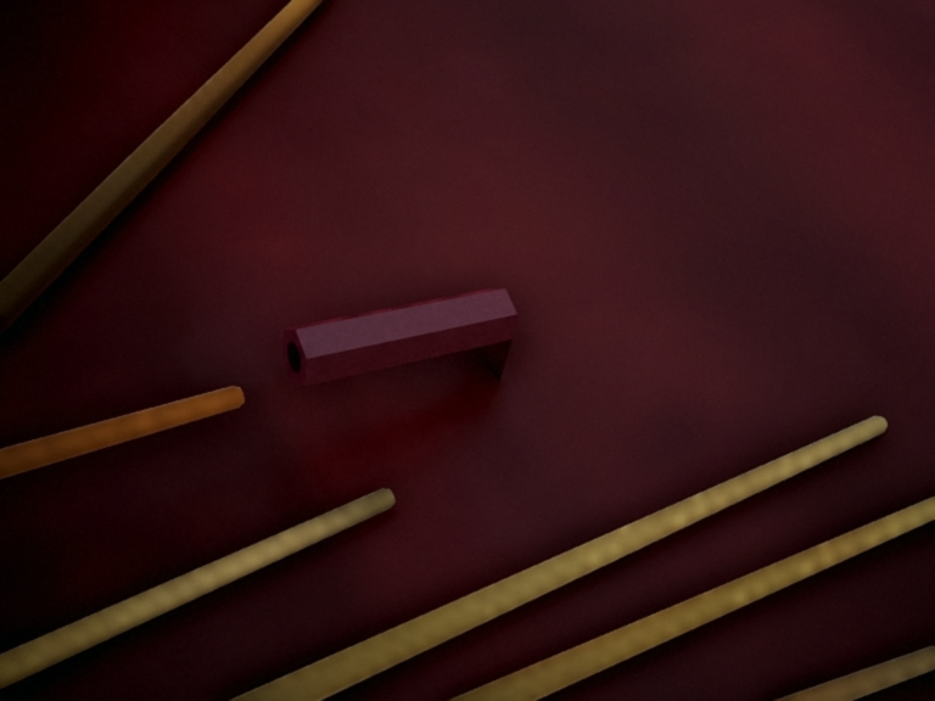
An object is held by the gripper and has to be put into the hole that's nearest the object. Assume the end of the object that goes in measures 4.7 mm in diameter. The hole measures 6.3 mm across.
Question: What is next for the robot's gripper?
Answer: Swing the object's rear end 3.4° toward the top of the picture and 3.3° nearer to the camera, pivoting on its leading end. Move the object 5.0 mm toward the top of the picture and 4.3 mm nearer to the camera. Then guide it straight in.
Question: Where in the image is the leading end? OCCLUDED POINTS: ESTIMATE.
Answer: [241, 394]
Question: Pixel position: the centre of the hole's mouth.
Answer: [294, 357]
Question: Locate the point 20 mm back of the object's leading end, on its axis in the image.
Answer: [136, 424]
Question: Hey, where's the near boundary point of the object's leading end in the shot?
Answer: [244, 394]
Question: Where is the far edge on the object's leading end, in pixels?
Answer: [238, 395]
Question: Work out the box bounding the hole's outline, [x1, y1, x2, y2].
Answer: [287, 340, 301, 373]
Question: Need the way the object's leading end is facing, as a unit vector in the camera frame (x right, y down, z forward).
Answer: [0.86, -0.25, 0.45]
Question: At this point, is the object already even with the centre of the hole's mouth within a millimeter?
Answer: No
